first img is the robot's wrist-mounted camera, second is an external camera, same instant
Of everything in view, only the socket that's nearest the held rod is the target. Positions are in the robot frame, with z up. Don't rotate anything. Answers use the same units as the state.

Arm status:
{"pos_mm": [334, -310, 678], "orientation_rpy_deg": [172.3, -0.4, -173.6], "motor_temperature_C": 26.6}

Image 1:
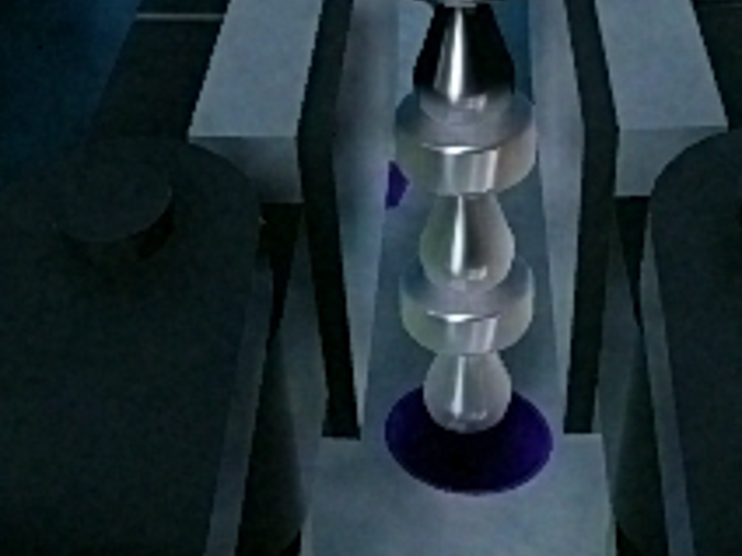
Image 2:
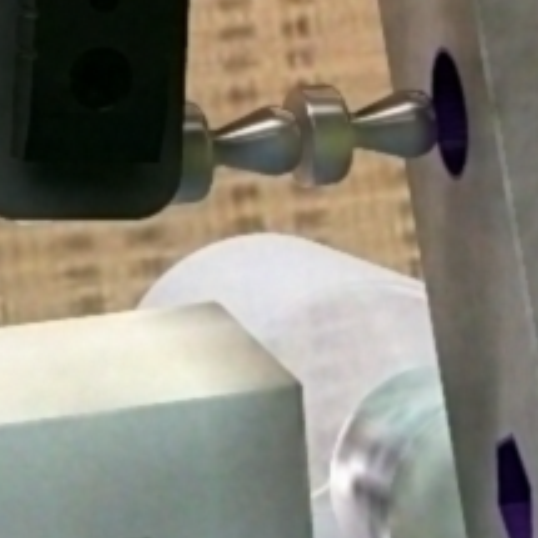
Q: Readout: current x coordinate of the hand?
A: 334 mm
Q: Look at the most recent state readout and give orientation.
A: [172.3, -0.4, -173.6]
